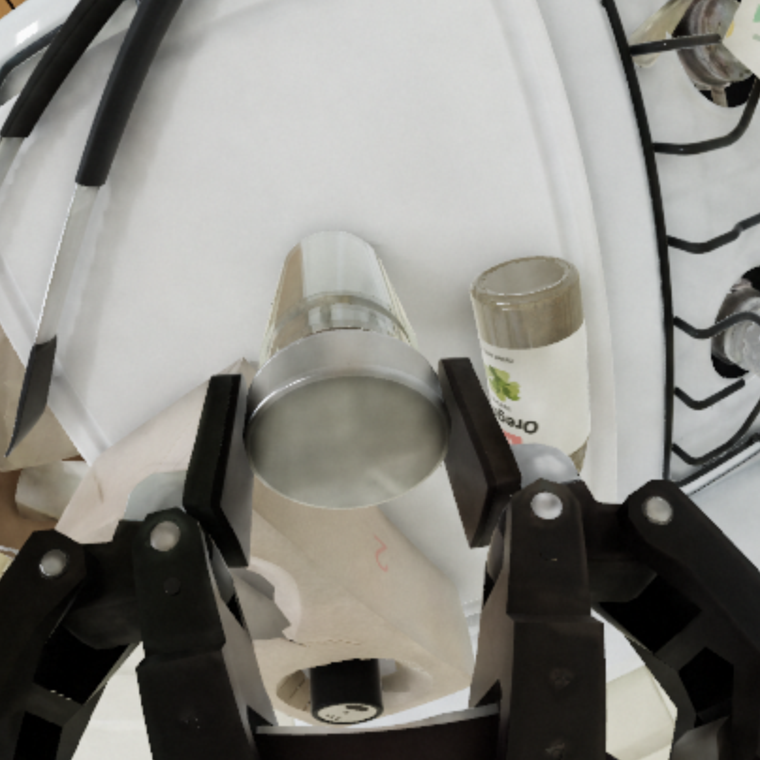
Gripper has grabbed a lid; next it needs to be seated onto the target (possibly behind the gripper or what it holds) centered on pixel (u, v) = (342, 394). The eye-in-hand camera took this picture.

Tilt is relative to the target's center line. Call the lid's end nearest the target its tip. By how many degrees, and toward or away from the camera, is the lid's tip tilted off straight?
11 degrees, toward the camera.
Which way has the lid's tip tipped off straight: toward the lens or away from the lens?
Toward the lens, by 11°.
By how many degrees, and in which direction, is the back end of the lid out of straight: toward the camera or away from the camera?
11°, away from the camera
